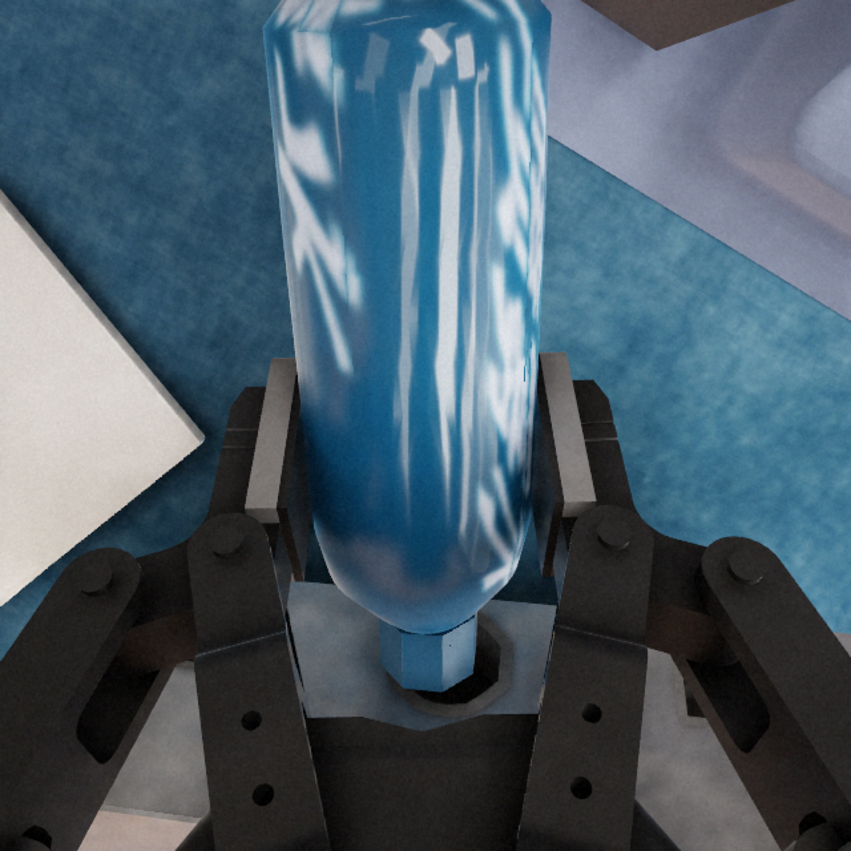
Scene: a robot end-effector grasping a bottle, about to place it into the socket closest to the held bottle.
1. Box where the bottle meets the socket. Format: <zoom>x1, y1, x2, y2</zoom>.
<zoom>50, 310, 580, 840</zoom>
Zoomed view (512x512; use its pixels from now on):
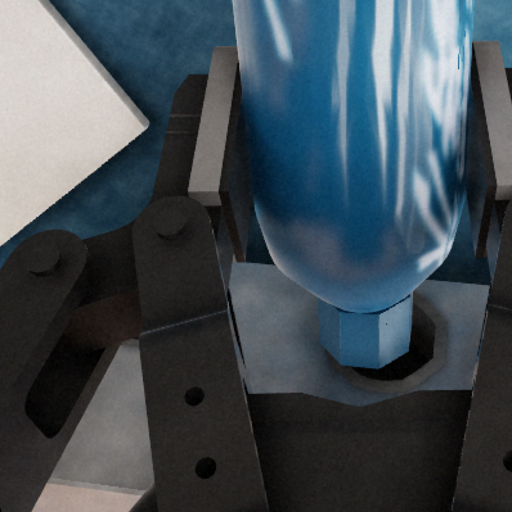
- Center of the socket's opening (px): (386, 336)
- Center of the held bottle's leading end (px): (366, 333)
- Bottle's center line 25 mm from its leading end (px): (363, 248)
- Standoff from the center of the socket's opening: 1.8 mm
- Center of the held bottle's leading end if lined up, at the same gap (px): (386, 331)
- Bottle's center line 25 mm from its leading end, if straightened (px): (363, 261)
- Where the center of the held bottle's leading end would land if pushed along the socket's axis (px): (366, 338)
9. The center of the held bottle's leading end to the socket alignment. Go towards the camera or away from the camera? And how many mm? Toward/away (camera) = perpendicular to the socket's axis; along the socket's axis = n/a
0.5 mm away
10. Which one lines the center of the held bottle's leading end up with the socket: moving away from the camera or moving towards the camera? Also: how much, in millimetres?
0.5 mm away
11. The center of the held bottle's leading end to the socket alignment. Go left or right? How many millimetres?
4.7 mm right
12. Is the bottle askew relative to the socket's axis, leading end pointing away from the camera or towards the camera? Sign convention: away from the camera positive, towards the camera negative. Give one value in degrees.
-9
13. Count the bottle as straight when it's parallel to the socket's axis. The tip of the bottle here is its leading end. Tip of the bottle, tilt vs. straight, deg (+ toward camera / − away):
9°
